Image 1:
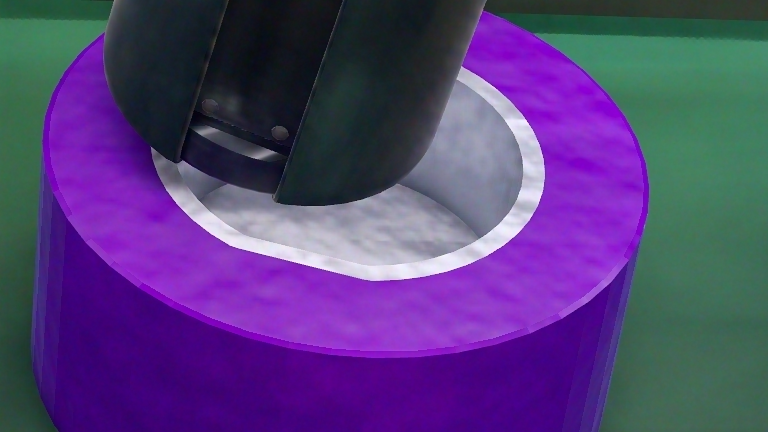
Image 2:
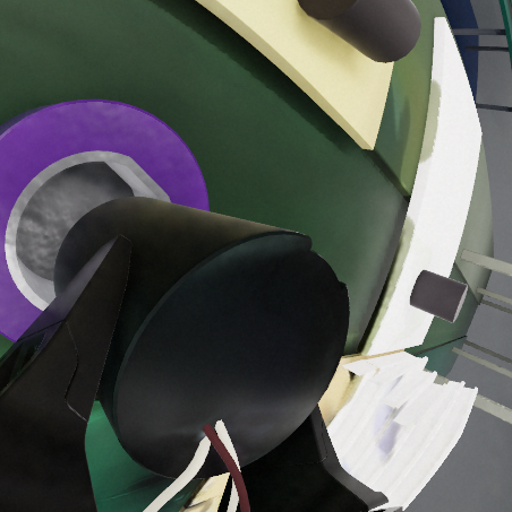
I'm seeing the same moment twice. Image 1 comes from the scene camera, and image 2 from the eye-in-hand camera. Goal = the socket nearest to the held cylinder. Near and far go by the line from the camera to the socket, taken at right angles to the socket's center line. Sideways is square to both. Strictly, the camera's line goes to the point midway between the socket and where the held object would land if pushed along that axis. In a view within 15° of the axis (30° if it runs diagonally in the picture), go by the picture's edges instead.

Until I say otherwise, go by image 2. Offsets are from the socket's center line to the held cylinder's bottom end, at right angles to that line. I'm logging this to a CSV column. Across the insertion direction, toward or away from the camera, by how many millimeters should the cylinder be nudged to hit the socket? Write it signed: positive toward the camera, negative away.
20.3
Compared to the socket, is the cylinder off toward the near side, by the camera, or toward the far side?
Toward the far side, 20.3 mm.
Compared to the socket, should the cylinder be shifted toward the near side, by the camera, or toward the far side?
Toward the near side, 20.3 mm.
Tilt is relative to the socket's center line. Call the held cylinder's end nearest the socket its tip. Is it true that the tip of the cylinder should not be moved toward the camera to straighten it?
No
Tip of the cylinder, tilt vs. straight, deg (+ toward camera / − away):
-9.8°
